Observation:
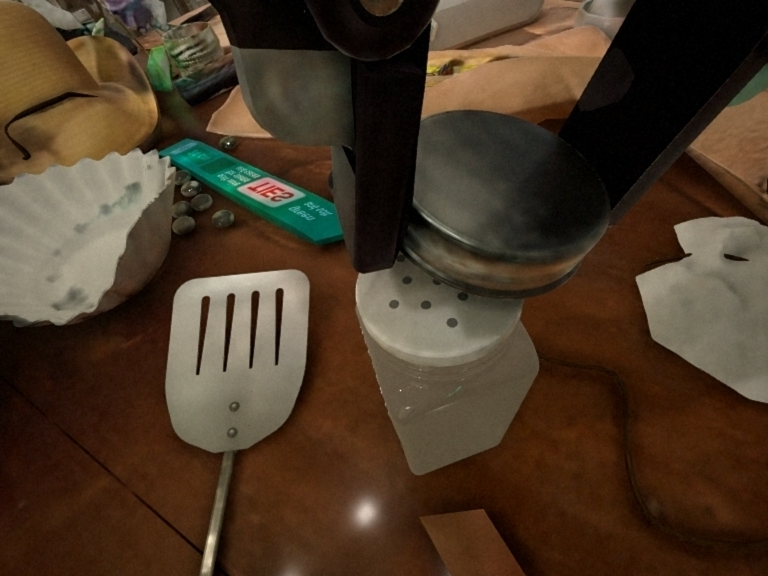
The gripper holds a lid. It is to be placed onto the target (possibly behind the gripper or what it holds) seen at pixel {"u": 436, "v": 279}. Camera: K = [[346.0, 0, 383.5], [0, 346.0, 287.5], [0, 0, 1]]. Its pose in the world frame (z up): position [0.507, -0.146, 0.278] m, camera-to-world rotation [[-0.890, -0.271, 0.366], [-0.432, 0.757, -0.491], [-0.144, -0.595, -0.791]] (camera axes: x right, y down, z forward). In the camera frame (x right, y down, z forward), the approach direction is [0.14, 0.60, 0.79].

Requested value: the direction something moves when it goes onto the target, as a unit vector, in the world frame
[0.00, 0.00, -1.00]
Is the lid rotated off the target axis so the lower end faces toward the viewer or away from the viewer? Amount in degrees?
away, 1°
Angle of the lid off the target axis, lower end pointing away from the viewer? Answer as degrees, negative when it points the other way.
+1
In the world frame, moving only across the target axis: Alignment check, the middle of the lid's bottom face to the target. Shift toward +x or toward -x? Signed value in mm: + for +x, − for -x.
+6.0
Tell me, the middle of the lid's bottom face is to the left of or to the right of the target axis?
right
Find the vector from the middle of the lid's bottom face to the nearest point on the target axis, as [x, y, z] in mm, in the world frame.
[6.0, 12.1, 0.0]
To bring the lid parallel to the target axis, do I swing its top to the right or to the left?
left
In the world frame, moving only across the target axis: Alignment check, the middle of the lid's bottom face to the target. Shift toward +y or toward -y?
+y
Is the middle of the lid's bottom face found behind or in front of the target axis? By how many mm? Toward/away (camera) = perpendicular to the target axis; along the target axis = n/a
behind, 9.8 mm
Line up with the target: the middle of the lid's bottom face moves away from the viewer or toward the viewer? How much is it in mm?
toward, 9.8 mm
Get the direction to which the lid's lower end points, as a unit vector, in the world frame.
[0.25, 0.05, -0.97]
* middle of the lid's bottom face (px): x=481, y=212
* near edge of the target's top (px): x=430, y=356
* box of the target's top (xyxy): [354, 222, 525, 354]
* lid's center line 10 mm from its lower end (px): x=498, y=175
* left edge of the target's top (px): x=355, y=276
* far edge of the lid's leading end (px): x=480, y=151
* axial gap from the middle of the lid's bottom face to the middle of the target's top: 11.3 mm
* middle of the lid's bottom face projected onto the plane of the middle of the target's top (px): x=477, y=248
